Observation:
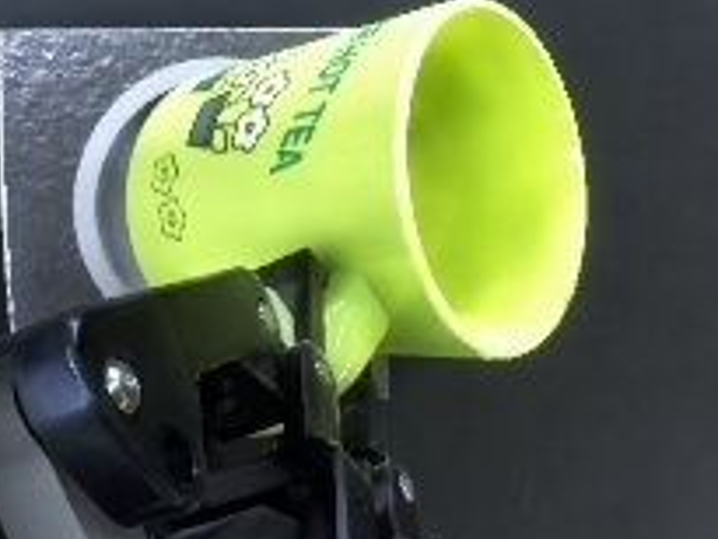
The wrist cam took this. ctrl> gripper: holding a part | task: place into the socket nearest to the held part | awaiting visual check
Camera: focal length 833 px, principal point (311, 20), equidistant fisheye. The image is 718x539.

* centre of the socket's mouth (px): (223, 205)
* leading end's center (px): (236, 206)
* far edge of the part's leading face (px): (326, 239)
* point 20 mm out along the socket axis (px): (241, 210)
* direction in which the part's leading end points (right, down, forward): [-0.73, 0.22, 0.65]
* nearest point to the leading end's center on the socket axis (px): (239, 209)
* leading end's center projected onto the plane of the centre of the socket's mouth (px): (221, 202)
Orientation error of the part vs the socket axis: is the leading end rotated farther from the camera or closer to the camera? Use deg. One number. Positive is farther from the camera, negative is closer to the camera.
-23
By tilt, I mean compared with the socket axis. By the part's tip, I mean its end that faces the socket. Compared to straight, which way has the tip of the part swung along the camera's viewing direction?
Toward the camera
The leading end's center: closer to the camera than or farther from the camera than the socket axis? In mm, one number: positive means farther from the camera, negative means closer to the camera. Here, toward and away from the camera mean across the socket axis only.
-1
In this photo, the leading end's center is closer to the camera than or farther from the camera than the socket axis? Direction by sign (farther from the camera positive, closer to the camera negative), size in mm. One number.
-1
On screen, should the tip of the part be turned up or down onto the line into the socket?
up
